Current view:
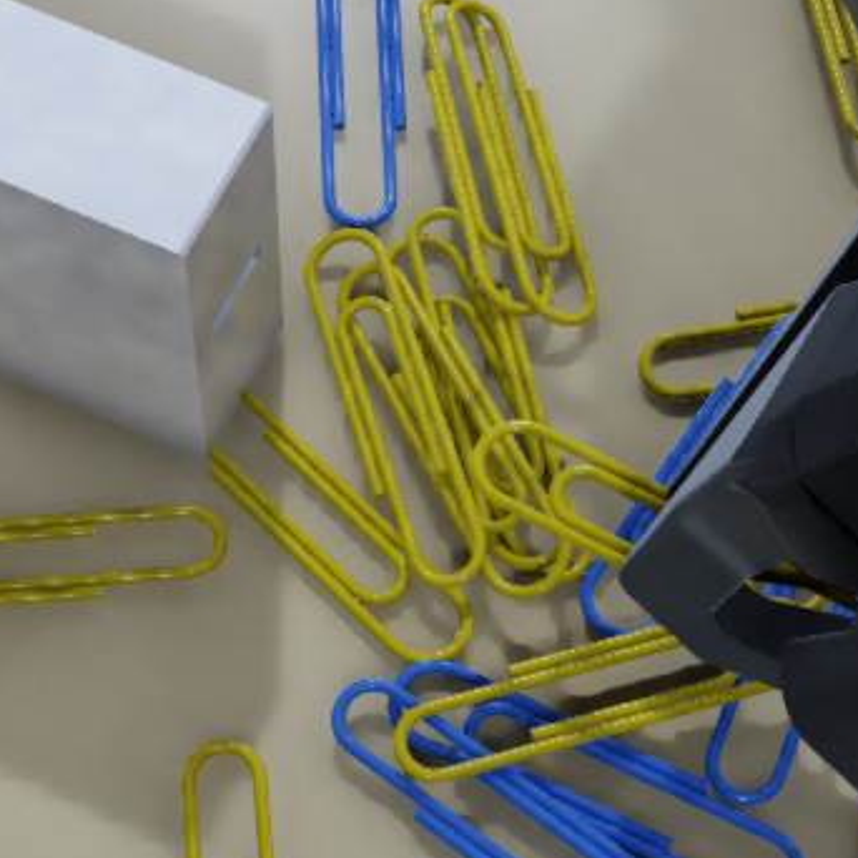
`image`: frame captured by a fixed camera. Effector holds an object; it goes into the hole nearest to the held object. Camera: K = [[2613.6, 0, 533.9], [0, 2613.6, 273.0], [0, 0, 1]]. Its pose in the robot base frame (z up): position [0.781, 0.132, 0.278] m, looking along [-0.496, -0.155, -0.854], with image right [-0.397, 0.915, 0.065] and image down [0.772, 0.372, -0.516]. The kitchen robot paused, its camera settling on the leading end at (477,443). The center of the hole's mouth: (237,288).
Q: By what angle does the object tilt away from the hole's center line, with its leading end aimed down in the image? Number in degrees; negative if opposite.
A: -4
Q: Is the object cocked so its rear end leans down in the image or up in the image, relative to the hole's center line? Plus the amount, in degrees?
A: down, 4 deg
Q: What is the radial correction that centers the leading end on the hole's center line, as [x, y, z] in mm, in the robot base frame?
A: [-4.3, 0.0, 3.9]
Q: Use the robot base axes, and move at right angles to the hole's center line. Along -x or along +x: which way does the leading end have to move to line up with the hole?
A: -x
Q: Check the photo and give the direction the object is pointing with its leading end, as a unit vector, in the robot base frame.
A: [-0.09, -1.00, -0.01]
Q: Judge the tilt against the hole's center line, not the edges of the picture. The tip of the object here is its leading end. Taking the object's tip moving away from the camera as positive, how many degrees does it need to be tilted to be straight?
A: -3°
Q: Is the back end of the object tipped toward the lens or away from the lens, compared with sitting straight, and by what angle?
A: Toward the lens, 3°
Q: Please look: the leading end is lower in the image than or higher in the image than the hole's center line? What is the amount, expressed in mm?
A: lower, 5.6 mm
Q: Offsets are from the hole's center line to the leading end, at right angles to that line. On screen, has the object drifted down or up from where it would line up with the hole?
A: Down
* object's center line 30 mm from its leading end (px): (719,566)
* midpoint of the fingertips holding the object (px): (686,569)
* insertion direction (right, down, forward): [-0.92, -0.37, 0.16]
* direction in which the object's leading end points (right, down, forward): [-0.88, -0.43, 0.21]
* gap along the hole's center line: 31.5 mm
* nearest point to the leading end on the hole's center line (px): (494,395)
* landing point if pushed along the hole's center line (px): (221,336)
